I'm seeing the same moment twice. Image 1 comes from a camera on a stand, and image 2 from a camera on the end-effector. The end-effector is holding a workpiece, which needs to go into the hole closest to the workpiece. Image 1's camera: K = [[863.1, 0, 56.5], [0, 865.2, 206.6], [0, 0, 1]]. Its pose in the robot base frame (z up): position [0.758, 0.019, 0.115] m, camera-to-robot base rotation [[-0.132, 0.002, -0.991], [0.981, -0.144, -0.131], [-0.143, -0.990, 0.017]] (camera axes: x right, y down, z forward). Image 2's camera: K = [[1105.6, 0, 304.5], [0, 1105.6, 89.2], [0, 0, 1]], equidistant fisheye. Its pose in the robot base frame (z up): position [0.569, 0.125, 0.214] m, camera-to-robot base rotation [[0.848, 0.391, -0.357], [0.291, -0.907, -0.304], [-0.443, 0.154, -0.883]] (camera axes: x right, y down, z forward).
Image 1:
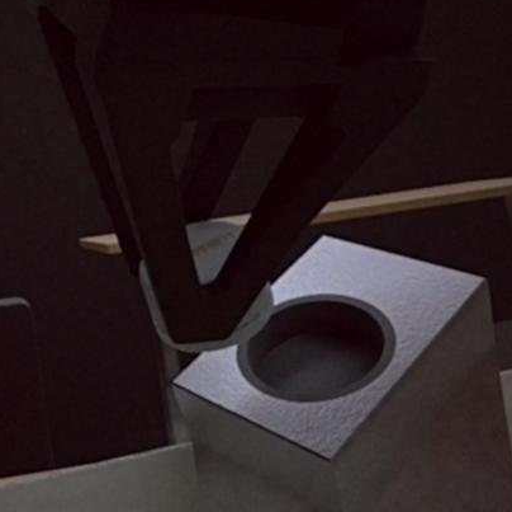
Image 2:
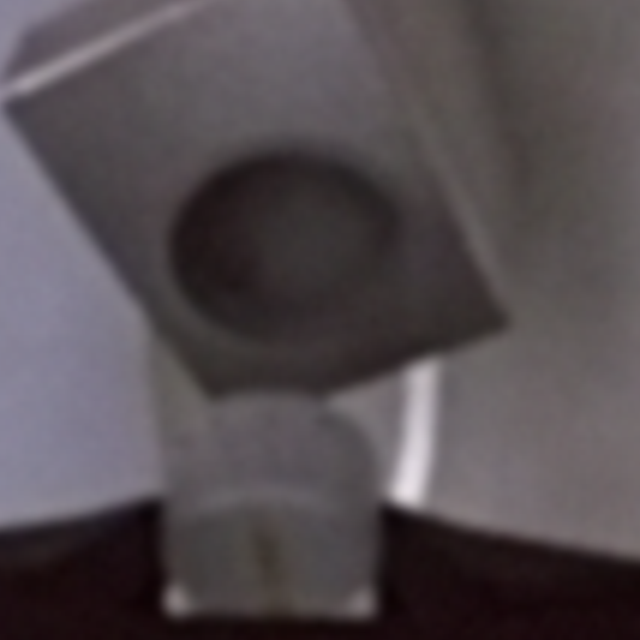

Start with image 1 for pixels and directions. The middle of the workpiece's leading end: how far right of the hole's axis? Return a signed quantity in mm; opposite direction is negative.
-23

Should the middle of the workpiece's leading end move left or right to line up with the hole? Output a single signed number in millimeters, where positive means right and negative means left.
23

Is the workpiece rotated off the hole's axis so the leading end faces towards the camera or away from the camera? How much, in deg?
towards, 1 deg

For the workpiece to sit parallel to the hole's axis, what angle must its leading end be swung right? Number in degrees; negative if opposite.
-1

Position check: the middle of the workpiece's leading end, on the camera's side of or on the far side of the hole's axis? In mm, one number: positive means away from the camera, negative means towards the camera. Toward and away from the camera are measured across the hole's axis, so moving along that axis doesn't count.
-4

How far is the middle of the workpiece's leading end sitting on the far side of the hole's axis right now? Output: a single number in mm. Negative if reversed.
-4

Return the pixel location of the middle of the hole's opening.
(313, 344)

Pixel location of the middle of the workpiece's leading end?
(214, 311)

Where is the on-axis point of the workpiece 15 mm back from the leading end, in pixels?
(199, 266)

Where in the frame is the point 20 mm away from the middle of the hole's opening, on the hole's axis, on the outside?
(299, 287)

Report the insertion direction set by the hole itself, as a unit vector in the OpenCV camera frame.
[0.33, 0.81, 0.48]

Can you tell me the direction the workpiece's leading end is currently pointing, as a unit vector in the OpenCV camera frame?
[0.34, 0.82, 0.46]

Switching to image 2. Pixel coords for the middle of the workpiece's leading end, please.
(273, 465)

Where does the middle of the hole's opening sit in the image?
(287, 255)

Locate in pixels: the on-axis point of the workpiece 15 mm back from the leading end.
(271, 543)

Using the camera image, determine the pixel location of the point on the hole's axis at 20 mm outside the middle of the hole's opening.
(289, 340)

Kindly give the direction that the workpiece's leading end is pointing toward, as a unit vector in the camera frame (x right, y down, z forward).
[0.00, -0.46, 0.89]

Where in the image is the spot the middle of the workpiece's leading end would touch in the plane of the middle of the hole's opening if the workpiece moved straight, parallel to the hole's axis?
(273, 366)

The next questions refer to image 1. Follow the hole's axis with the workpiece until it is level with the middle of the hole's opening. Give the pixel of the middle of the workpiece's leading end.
(234, 374)

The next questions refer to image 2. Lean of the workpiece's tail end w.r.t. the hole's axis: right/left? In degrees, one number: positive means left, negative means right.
1
